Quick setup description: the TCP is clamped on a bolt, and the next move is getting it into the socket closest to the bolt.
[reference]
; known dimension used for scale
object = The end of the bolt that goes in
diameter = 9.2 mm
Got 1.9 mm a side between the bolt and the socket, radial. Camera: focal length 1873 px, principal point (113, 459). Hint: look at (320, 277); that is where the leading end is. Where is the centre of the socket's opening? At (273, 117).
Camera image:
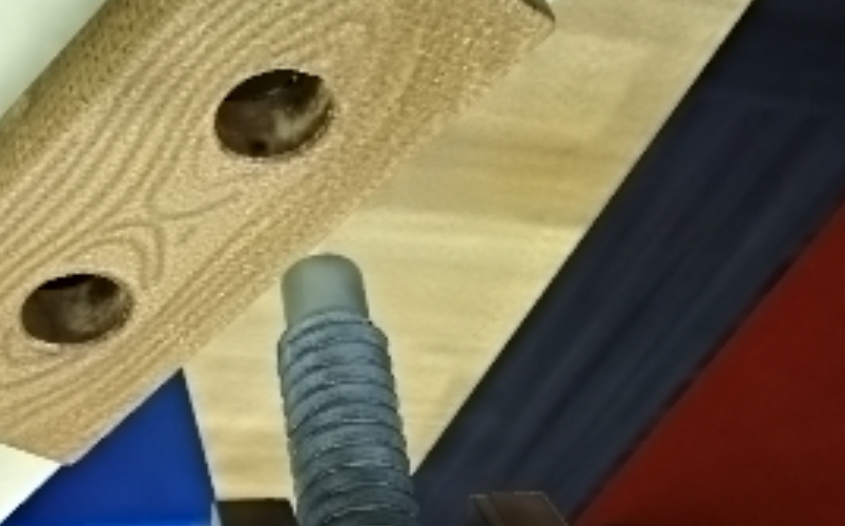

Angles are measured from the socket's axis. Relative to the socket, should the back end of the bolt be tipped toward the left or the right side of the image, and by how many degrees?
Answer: Toward the right side, 7 degrees

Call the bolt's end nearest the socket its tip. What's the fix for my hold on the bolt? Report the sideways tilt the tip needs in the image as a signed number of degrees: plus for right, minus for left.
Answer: -7°

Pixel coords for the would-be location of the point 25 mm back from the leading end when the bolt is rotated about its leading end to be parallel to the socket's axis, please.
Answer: (383, 472)

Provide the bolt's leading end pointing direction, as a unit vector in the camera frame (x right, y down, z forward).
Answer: [-0.06, -0.82, 0.57]

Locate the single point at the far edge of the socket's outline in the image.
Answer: (286, 156)

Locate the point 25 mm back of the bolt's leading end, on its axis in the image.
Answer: (352, 479)

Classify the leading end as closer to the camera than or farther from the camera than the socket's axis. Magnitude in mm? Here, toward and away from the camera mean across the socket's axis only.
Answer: Closer, 1.9 mm

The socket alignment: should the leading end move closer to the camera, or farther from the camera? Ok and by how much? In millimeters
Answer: Farther, 1.9 mm

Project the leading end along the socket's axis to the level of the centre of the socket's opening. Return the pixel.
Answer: (265, 107)

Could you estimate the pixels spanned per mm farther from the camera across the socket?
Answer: 6.4
